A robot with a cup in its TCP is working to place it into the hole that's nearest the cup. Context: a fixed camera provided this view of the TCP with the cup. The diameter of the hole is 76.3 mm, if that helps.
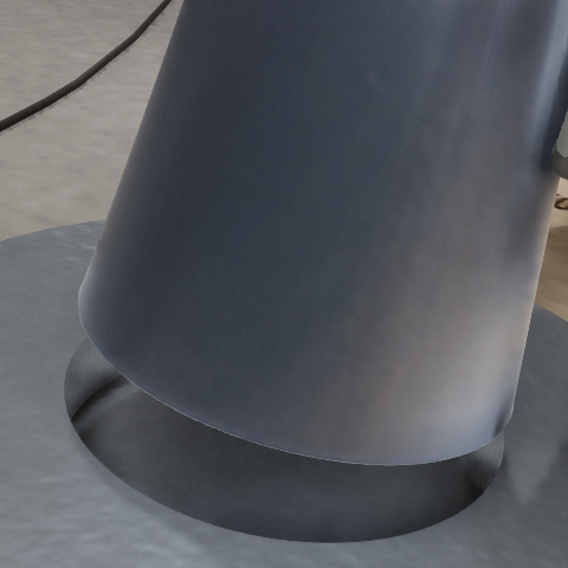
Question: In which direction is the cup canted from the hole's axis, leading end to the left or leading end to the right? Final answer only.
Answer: Left
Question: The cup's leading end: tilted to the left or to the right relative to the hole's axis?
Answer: Left
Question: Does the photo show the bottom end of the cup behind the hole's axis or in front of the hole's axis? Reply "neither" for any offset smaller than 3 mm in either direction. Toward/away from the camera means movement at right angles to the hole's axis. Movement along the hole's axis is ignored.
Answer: neither
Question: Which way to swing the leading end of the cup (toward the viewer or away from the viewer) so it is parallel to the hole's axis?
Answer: Away
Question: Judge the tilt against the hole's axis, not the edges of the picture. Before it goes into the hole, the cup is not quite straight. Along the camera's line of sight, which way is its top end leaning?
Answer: Away from the camera
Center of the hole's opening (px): [289, 394]
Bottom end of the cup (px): [300, 340]
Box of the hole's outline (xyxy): [64, 289, 502, 542]
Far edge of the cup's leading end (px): [312, 262]
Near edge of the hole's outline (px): [263, 537]
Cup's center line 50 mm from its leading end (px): [381, 54]
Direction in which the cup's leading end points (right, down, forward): [-0.26, 0.89, 0.36]
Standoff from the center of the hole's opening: 0.011 m
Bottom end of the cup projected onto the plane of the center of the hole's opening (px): [290, 393]
